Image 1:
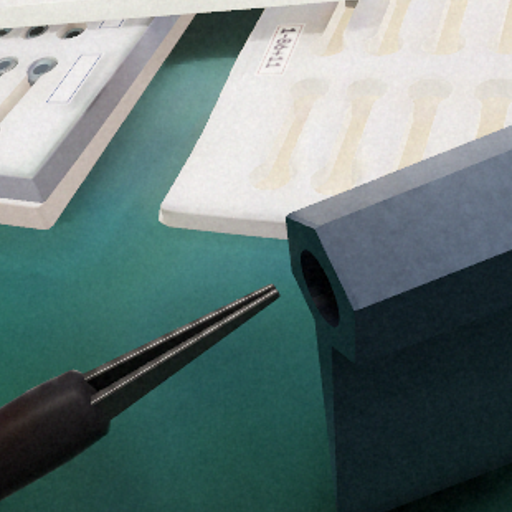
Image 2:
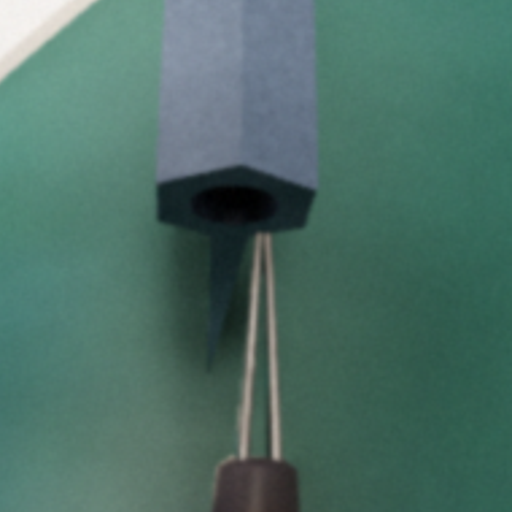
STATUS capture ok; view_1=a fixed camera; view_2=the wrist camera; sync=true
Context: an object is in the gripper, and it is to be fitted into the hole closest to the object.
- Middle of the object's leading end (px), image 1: (276, 289)
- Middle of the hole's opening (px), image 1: (319, 288)
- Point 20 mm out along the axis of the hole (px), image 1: (149, 355)
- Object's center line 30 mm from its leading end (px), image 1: (37, 432)
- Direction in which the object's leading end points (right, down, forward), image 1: [0.83, -0.52, -0.20]
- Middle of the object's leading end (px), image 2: (263, 232)
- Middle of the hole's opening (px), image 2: (234, 205)
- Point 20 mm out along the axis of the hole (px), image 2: (231, 388)
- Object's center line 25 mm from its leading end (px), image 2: (256, 488)
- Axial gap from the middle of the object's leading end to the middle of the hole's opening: 6 mm
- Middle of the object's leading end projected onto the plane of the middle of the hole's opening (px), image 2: (263, 183)
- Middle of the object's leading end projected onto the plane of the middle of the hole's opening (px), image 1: (327, 269)

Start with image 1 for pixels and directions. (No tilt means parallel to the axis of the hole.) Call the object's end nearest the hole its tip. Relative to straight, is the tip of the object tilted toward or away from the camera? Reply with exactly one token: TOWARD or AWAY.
TOWARD

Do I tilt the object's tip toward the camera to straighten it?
No.

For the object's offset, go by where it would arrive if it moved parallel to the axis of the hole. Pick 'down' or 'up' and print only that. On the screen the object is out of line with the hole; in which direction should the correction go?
down

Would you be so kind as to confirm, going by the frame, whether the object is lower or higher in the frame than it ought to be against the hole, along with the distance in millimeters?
Higher, 2 mm

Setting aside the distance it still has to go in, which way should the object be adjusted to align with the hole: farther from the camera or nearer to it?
Farther

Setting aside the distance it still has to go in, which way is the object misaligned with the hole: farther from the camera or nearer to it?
Nearer

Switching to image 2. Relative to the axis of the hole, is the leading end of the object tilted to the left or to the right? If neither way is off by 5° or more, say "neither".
neither

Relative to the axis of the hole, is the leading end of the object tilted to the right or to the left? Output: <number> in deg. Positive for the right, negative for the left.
0.7

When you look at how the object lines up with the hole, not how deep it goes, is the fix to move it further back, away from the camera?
Yes

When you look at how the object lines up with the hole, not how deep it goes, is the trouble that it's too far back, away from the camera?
No
